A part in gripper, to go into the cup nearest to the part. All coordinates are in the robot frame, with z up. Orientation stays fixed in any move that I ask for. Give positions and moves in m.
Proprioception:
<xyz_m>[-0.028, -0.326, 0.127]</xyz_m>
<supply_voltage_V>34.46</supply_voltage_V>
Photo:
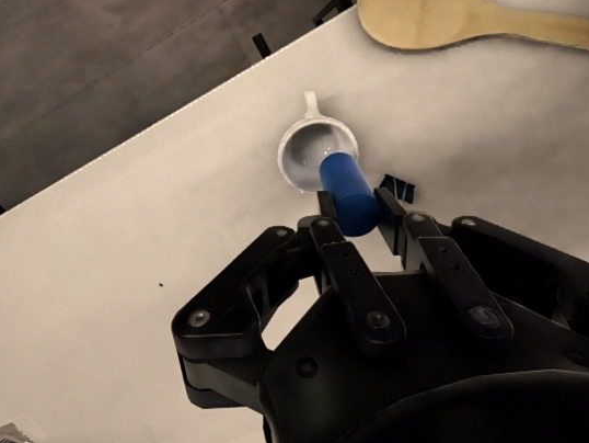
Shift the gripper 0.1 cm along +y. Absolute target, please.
[-0.028, -0.325, 0.127]
